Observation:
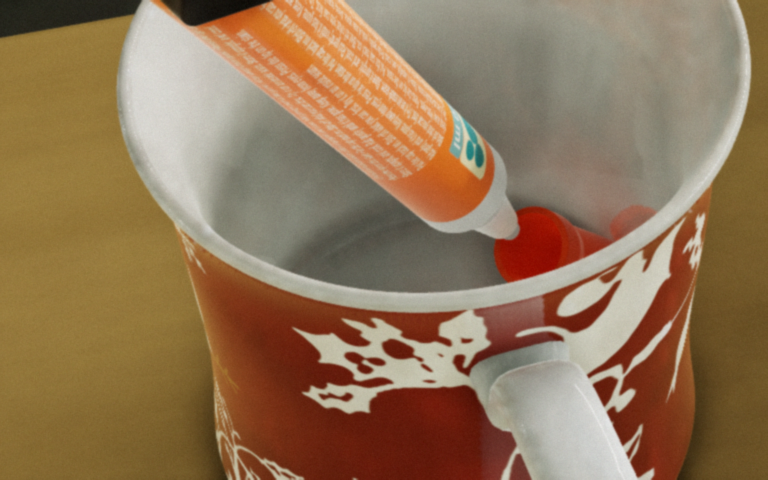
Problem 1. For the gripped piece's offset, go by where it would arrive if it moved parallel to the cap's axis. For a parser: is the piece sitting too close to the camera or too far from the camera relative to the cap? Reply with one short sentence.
It is too far from the camera.

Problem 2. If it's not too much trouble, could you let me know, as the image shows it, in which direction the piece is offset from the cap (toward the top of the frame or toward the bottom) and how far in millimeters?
Toward the top of the frame, 1.9 mm

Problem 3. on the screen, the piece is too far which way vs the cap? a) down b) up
b

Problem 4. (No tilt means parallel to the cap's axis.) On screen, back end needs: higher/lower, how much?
Lower, 11°

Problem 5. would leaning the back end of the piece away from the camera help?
yes
